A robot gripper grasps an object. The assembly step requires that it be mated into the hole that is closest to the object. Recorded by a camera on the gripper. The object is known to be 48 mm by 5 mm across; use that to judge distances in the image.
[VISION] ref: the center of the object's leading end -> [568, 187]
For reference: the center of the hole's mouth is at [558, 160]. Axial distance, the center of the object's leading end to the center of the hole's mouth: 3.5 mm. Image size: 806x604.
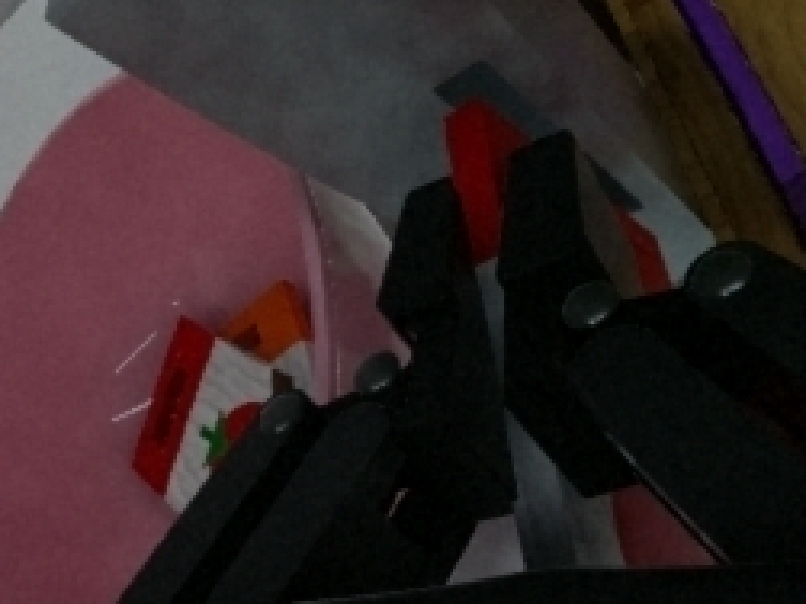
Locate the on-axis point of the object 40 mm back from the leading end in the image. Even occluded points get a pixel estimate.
[648, 485]
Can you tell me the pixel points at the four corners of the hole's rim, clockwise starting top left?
[430, 90], [482, 58], [646, 206], [608, 225]
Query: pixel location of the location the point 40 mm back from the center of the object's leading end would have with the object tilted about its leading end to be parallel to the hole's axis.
[674, 478]
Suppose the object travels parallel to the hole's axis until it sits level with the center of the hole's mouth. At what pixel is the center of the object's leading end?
[560, 166]
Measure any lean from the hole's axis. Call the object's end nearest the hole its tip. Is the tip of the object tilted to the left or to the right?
The tip is tilted to the right.
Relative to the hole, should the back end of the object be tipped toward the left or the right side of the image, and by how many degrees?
Toward the right side, 4 degrees
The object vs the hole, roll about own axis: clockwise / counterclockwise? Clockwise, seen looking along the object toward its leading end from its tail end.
counterclockwise
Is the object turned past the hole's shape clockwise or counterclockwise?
counterclockwise
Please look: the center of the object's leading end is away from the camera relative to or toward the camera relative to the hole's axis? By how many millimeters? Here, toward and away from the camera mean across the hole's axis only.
away, 1.6 mm
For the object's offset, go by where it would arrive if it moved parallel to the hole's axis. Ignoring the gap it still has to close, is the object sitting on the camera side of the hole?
No
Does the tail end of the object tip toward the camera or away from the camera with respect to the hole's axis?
toward
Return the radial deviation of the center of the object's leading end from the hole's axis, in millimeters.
1.6 mm
